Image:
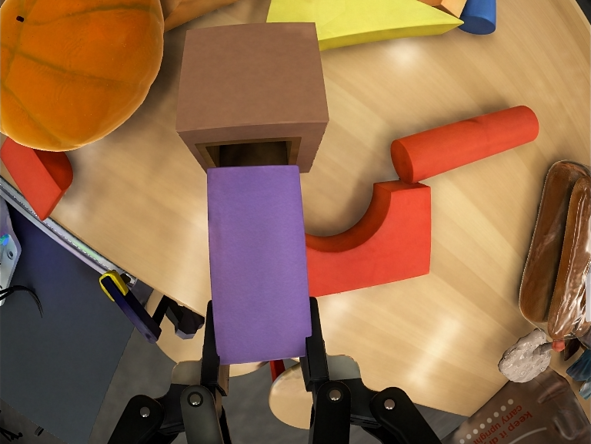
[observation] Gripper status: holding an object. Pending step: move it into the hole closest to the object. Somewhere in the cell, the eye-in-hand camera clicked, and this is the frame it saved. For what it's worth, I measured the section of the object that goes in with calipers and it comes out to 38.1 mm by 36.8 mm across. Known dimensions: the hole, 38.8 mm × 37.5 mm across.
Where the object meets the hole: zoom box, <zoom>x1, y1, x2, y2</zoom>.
<zoom>90, 50, 420, 380</zoom>
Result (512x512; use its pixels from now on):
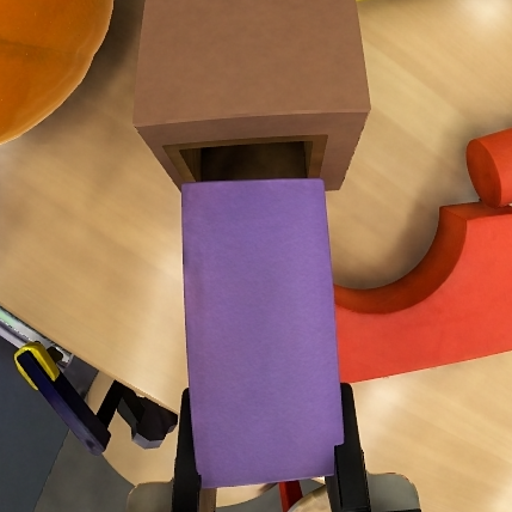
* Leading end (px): (250, 200)
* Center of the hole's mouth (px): (250, 168)
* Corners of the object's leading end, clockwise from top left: (180, 181), (324, 176), (302, 215), (192, 220)
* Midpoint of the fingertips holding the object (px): (267, 398)
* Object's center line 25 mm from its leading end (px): (254, 286)
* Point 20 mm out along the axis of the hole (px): (252, 231)
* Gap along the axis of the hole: 12.6 mm
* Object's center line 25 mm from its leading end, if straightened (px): (254, 286)
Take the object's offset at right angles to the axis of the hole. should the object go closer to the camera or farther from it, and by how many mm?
farther from the camera, 7.1 mm
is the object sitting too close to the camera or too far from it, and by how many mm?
too close to the camera, 7.1 mm
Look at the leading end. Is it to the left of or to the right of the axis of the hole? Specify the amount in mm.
0.4 mm left
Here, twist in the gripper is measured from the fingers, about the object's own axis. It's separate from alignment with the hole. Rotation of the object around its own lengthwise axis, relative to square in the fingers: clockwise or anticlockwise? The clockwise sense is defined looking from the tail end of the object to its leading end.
Clockwise
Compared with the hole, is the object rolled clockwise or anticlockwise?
Clockwise
